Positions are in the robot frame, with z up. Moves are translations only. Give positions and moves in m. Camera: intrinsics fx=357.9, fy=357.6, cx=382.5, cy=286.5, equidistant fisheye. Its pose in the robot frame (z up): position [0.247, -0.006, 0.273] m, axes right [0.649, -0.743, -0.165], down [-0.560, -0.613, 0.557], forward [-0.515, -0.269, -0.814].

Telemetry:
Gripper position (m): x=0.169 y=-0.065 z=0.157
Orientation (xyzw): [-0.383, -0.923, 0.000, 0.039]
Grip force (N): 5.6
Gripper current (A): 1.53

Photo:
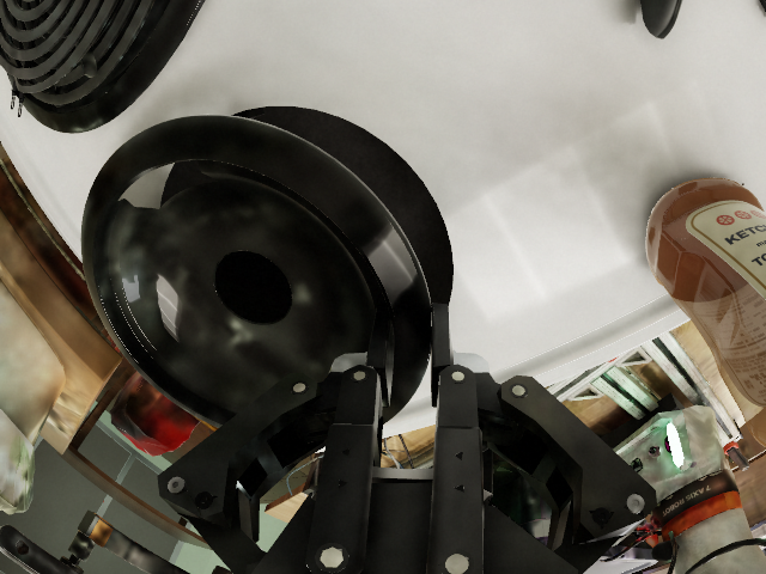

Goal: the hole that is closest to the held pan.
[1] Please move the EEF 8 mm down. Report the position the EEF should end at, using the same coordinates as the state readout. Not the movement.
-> x=0.169 y=-0.065 z=0.149
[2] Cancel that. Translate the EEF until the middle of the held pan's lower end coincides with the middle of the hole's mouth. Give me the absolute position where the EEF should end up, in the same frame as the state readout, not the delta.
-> x=0.185 y=-0.075 z=0.146
